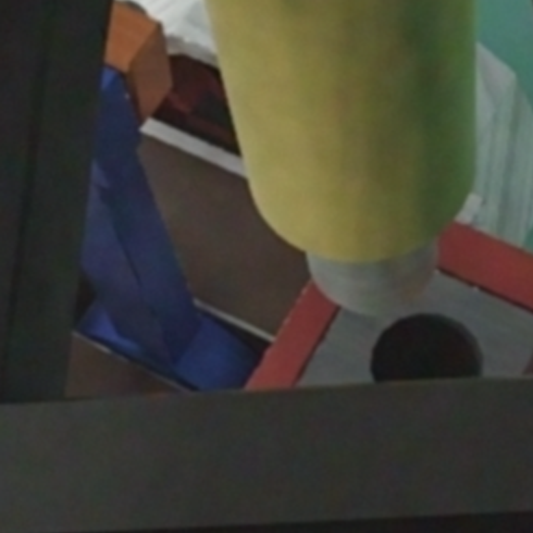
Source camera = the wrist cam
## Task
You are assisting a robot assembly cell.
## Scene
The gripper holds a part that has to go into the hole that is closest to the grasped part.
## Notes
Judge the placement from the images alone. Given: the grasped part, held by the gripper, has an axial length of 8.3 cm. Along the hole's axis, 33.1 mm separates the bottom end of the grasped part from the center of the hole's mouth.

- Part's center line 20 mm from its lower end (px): (362, 169)
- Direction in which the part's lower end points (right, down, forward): [0.07, 0.51, 0.85]
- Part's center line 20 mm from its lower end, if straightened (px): (363, 172)
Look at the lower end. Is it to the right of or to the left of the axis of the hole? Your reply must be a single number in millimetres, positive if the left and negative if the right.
5.1
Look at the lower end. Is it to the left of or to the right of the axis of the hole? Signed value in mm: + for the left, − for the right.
5.1
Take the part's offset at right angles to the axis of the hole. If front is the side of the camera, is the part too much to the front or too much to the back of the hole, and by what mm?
Too much to the front, 2.8 mm.
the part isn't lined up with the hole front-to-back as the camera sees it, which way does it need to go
back, away from the camera
